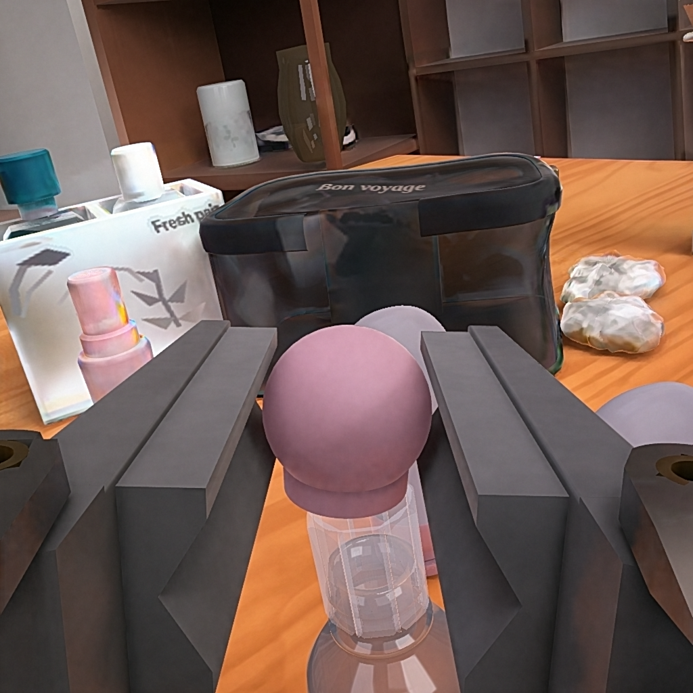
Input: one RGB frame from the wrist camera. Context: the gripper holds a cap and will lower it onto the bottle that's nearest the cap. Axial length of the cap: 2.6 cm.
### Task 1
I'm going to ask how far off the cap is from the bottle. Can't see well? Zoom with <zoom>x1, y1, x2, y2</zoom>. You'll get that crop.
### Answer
<zoom>190, 280, 510, 600</zoom>
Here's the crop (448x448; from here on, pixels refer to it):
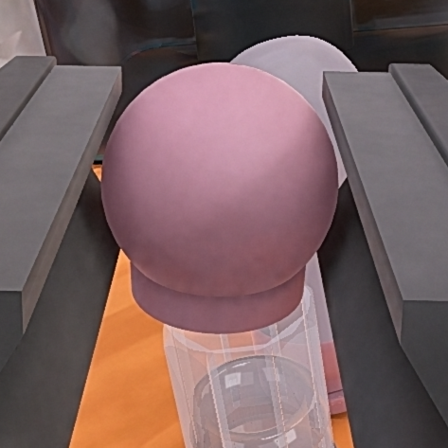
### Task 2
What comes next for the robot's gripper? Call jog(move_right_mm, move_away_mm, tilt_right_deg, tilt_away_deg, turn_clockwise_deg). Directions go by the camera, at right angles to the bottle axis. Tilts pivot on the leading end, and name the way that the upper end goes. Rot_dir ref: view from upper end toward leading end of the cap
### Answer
jog(1.8, 2.4, -10, -2, 0)
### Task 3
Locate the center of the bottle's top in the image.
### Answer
[237, 306]
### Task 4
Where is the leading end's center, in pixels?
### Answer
[217, 286]
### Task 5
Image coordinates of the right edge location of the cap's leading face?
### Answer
[302, 284]
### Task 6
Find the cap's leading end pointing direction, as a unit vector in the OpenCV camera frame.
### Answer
[-0.02, 0.94, 0.34]
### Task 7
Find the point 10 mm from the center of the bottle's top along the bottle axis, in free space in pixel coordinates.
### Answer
[224, 233]
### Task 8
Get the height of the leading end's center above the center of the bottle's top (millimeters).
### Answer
4.8 mm
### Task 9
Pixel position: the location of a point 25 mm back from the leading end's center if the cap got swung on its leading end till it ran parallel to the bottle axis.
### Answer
[179, 82]
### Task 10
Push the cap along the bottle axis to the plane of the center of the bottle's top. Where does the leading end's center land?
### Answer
[224, 322]
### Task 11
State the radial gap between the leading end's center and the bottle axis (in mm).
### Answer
3.0 mm
